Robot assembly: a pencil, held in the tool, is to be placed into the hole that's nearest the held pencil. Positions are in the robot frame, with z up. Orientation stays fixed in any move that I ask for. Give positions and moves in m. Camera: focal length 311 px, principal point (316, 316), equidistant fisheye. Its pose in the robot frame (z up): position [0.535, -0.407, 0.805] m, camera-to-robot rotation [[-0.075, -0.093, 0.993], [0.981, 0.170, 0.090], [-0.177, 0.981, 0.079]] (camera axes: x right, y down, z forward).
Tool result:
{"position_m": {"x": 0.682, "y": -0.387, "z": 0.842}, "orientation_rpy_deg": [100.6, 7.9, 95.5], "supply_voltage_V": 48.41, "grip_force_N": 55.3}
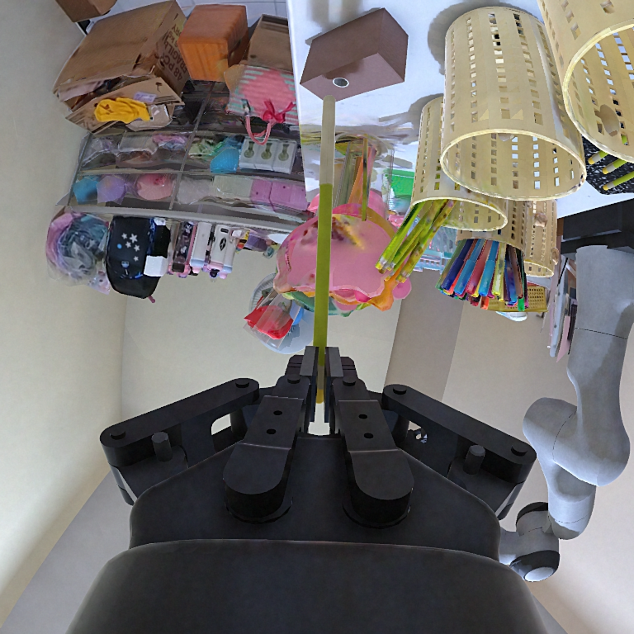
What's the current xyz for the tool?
{"x": 0.682, "y": -0.387, "z": 0.842}
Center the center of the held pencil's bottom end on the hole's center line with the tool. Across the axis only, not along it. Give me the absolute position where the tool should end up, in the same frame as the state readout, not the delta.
{"x": 0.688, "y": -0.382, "z": 0.842}
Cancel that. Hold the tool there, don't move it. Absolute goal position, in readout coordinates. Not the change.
{"x": 0.682, "y": -0.387, "z": 0.842}
